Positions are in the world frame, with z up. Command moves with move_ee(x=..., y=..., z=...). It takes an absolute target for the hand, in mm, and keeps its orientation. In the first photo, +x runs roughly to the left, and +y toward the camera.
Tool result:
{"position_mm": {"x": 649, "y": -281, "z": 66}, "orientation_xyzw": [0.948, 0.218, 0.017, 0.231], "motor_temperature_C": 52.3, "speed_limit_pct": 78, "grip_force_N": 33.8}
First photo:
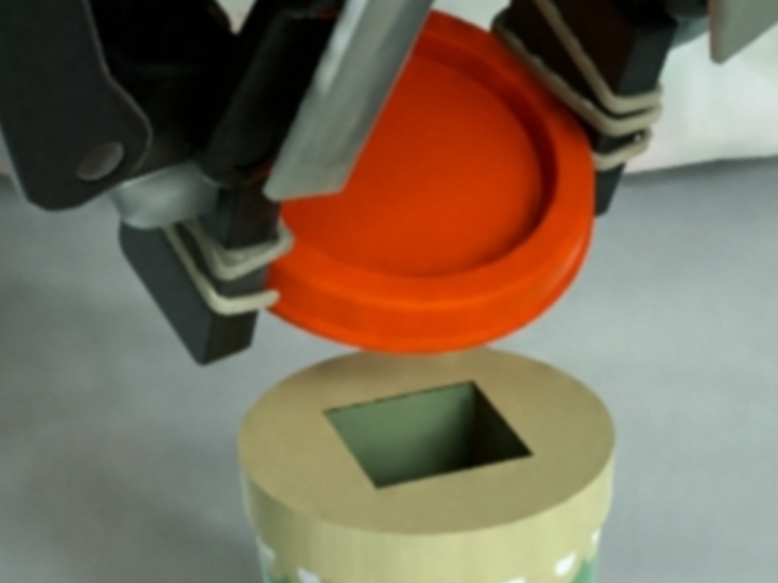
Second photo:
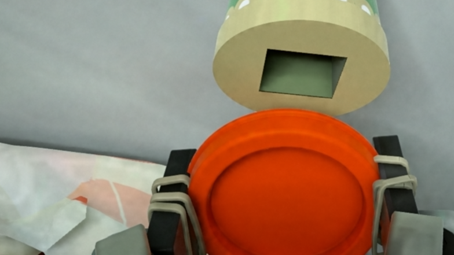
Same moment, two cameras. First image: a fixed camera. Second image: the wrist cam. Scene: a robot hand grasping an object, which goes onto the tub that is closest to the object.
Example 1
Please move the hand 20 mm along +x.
move_ee(x=669, y=-281, z=66)
